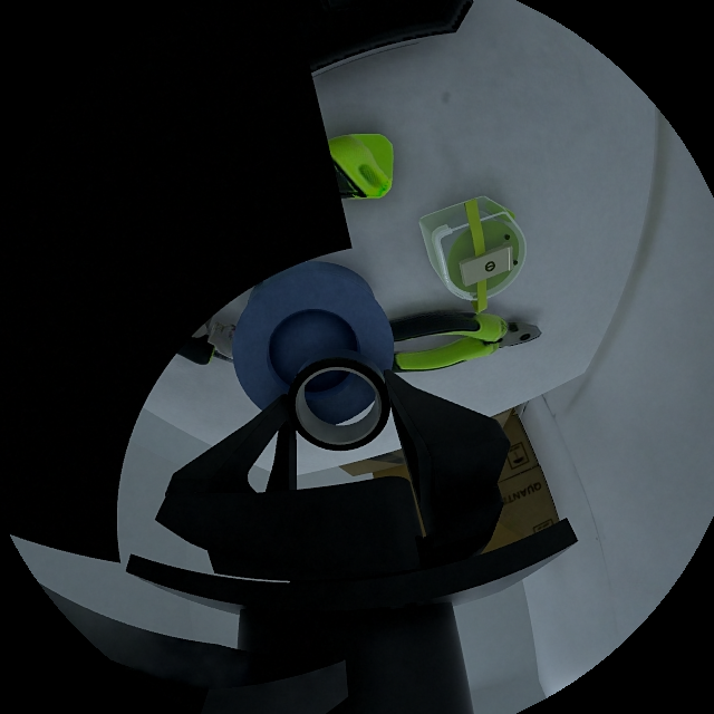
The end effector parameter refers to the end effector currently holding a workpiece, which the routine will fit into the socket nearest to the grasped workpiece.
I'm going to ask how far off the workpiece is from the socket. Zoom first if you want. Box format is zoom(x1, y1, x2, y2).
zoom(200, 260, 450, 510)
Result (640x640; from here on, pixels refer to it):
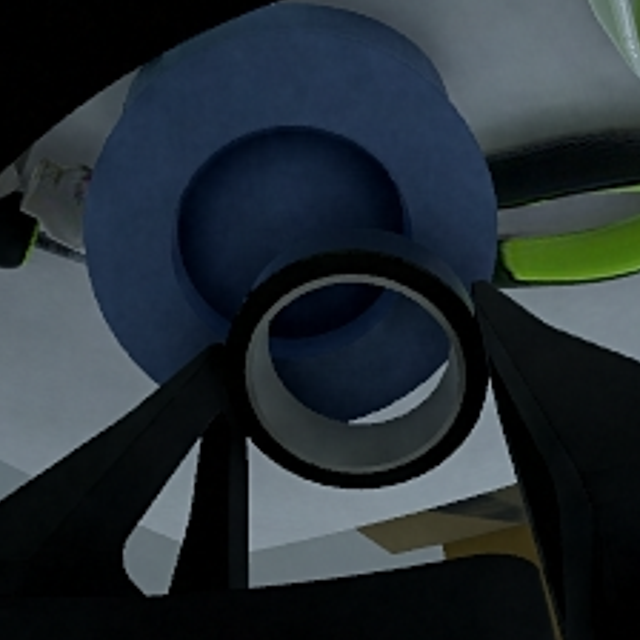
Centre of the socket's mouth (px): (291, 247)
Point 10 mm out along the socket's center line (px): (292, 262)
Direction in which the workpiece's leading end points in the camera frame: [-0.02, -0.26, 0.97]
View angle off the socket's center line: 17°
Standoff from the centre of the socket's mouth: 7 mm
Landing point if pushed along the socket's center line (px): (355, 331)
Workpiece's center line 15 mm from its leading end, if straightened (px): (367, 376)
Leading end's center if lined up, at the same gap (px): (292, 257)
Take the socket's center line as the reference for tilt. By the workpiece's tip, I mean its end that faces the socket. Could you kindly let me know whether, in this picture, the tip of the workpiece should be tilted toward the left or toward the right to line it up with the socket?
The tip should be tilted toward the left.
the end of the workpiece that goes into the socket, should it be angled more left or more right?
left
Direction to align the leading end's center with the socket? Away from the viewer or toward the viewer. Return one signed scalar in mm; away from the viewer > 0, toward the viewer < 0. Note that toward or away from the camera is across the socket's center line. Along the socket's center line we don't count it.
-22
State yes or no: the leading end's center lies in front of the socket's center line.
No
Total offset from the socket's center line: 24 mm
